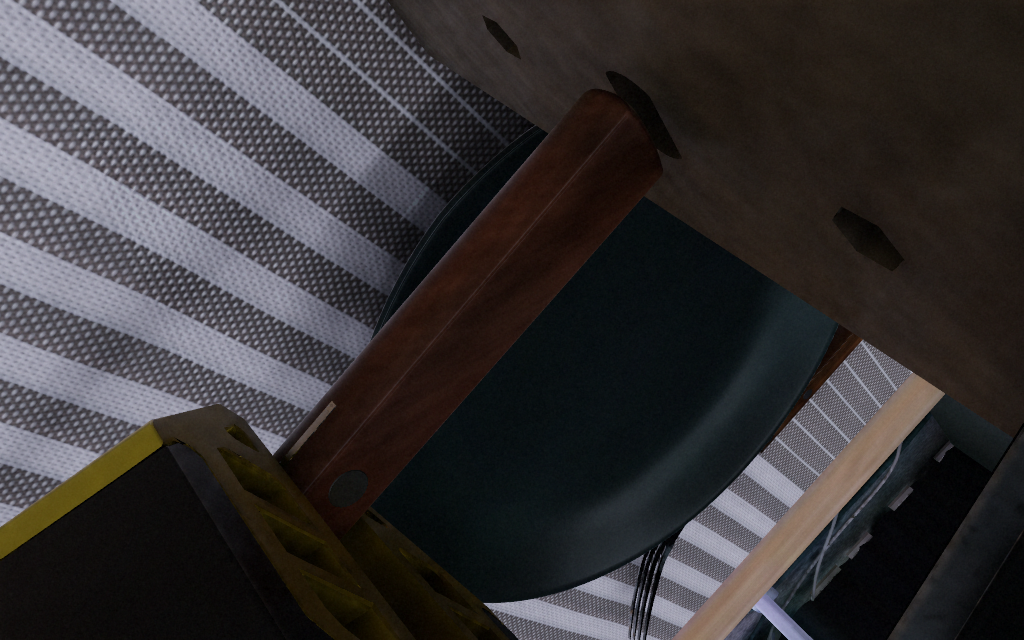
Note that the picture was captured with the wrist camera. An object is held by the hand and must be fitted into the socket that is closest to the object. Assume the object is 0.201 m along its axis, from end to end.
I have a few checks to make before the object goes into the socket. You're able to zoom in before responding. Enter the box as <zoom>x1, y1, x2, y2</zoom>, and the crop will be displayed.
<zoom>390, 0, 880, 490</zoom>
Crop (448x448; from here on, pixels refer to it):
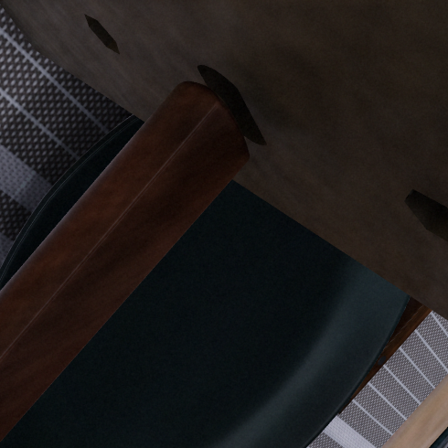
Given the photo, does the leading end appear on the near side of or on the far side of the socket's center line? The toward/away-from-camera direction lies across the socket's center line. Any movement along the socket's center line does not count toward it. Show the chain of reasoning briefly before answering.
Leading end at (223, 111), socket at (232, 106)
Gap along the axis ≈ 3.7 mm
Pushed straight in, it lands at (241, 93)
Its miss has a component of 14.9 px to the near side
Scale that way ≈ 1.89 px/mm
Offset = 14.9 / 1.89 = 7.9 mm
Answer: near side
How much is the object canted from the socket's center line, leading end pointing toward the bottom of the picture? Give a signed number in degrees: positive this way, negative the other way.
-4
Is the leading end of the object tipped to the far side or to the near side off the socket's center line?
far side
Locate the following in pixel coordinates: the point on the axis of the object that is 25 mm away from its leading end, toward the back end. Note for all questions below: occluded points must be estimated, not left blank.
(118, 233)
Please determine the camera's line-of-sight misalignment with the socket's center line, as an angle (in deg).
74
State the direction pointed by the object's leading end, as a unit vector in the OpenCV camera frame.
[0.64, -0.76, 0.11]
